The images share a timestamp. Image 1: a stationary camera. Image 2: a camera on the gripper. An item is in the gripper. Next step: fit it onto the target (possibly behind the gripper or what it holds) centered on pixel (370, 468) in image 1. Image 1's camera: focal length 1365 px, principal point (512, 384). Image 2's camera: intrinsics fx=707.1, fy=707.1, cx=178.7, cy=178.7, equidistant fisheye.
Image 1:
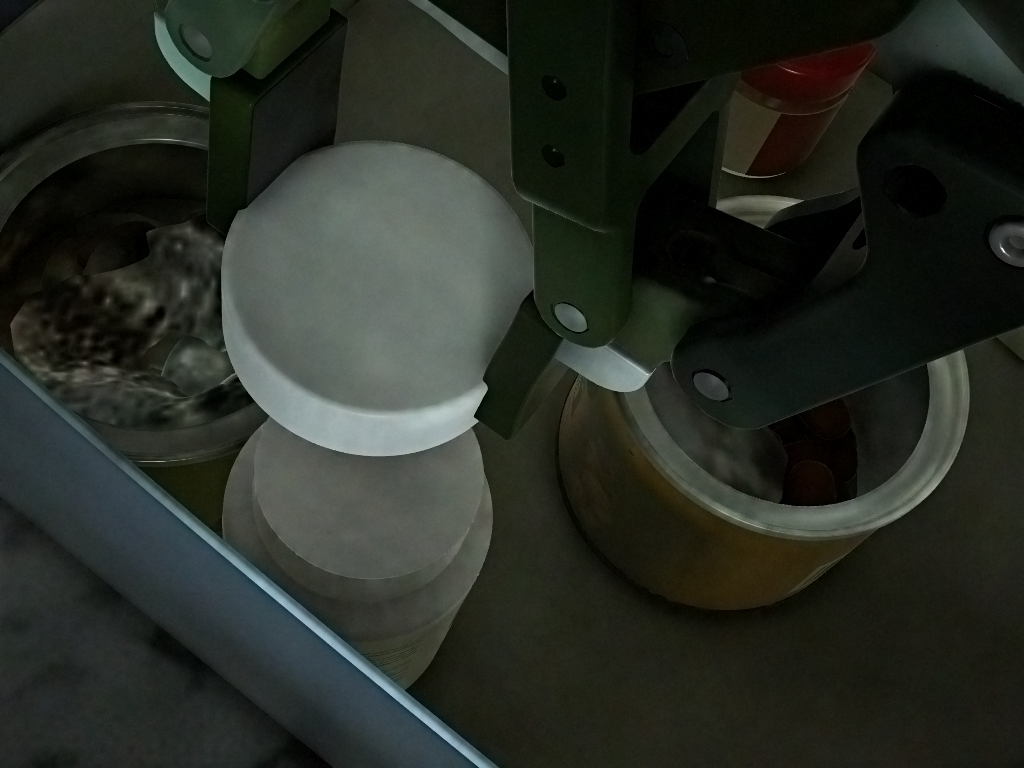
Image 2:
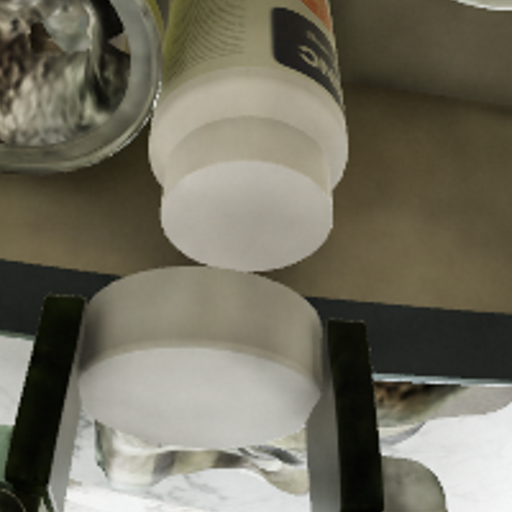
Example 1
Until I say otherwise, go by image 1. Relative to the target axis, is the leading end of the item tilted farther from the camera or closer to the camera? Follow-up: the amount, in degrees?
farther, 1°

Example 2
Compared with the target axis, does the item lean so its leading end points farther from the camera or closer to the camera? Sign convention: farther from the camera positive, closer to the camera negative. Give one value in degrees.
1

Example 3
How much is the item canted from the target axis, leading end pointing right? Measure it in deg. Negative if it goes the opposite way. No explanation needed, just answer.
0

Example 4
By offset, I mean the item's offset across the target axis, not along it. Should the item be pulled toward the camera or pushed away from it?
pulled

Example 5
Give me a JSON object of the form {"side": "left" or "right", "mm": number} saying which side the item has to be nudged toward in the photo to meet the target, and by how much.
{"side": "right", "mm": 4.8}

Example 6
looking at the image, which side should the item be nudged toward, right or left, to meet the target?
right
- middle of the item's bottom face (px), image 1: (374, 318)
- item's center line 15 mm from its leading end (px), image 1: (384, 272)
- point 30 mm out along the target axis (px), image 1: (387, 400)
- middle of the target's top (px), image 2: (246, 221)
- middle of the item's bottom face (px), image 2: (201, 334)
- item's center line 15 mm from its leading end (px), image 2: (196, 403)
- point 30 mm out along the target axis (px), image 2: (243, 330)
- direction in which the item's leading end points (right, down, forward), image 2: [0.08, -0.73, 0.67]
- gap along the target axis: 36.1 mm
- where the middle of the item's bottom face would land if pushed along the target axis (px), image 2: (211, 197)
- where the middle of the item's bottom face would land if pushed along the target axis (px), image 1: (356, 409)
